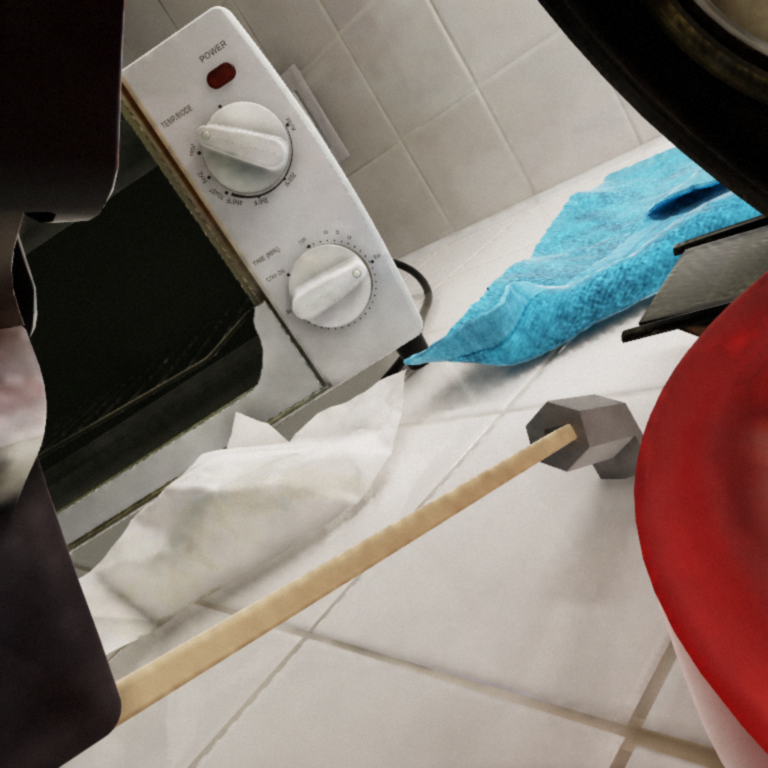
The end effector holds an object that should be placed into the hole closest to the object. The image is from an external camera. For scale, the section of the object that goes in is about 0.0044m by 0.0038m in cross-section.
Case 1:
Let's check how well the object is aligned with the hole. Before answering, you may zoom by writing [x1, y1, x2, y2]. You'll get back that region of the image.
[480, 380, 610, 510]
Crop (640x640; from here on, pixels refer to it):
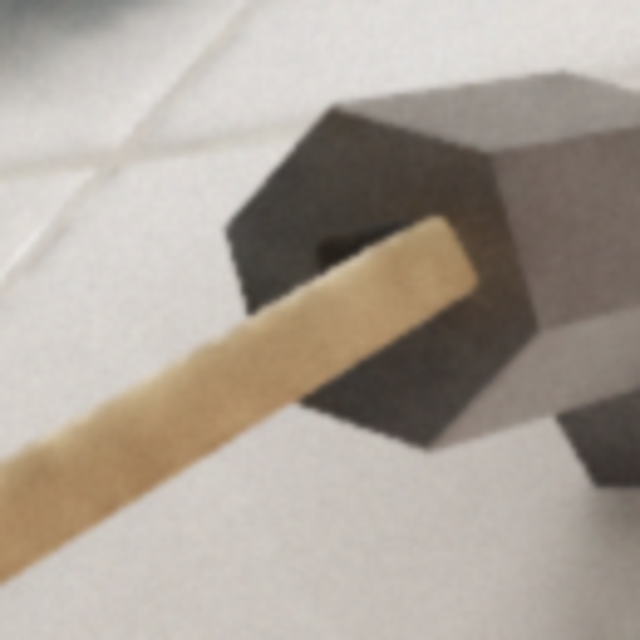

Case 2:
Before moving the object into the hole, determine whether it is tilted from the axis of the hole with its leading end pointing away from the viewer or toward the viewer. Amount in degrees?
0 degrees

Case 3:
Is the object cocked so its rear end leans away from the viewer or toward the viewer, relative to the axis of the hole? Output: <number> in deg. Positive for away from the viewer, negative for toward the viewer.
0

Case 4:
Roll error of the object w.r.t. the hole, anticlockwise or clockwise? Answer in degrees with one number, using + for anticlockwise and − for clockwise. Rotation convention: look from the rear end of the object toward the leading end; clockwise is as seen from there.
9

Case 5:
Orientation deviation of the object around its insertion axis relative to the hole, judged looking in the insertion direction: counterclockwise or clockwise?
counterclockwise

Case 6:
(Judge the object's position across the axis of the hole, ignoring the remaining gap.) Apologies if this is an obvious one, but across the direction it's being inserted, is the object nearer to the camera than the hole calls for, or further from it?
nearer

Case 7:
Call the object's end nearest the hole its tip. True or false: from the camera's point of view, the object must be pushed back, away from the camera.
True

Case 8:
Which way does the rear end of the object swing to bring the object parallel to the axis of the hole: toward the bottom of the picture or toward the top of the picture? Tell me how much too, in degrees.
9 degrees up

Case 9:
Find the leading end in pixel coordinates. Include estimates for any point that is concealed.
(423, 267)

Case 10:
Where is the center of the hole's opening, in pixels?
(376, 277)

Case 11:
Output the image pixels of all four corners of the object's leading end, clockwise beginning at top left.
(366, 248), (442, 212), (482, 286), (404, 321)

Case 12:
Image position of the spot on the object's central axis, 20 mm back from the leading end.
(226, 385)

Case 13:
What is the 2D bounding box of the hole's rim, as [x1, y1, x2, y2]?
[311, 212, 443, 341]

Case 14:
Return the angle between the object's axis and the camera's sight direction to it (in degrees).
28

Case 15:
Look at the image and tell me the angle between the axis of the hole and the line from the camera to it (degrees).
28

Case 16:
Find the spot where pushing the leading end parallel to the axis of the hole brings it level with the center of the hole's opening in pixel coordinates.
(435, 264)

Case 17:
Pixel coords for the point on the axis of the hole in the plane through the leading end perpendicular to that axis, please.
(364, 280)
